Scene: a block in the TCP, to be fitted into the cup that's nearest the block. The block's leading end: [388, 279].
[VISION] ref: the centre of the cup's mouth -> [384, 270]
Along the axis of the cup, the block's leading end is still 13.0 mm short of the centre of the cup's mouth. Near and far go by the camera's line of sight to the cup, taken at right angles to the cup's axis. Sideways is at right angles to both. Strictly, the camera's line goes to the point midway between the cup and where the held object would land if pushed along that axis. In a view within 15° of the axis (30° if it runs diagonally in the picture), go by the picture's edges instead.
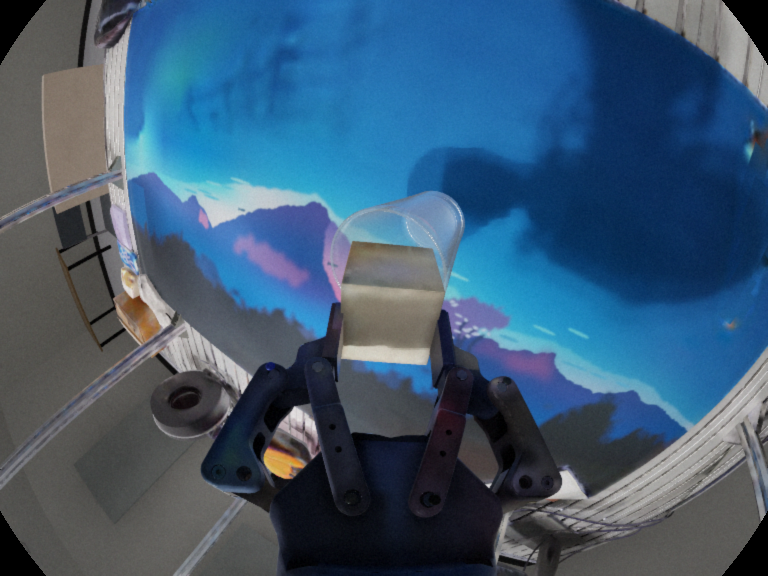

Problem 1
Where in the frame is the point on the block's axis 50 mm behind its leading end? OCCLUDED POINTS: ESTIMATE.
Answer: [388, 328]
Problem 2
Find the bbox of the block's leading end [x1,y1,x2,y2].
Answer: [349, 240, 433, 313]
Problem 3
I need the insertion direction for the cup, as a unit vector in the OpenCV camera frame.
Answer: [0.41, -0.45, 0.79]
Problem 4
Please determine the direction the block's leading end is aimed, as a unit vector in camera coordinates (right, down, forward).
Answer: [0.01, -0.53, 0.85]
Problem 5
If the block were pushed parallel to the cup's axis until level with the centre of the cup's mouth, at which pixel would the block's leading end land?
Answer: [396, 271]
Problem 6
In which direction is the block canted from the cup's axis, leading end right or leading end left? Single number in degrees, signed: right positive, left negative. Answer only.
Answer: -19.9
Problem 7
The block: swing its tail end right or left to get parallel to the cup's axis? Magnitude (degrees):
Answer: Left, 19.9°
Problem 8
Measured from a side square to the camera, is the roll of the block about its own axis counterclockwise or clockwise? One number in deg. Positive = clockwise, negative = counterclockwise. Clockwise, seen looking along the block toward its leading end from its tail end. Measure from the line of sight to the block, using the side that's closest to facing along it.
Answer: +5.8
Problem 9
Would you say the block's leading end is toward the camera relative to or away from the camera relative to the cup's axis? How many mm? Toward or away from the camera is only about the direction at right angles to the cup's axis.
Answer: Toward, 6.9 mm
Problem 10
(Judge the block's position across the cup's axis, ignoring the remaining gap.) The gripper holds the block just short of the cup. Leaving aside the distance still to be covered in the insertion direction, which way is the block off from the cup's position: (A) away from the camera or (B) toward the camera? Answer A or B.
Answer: B
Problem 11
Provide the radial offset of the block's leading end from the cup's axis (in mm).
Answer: 9.2 mm
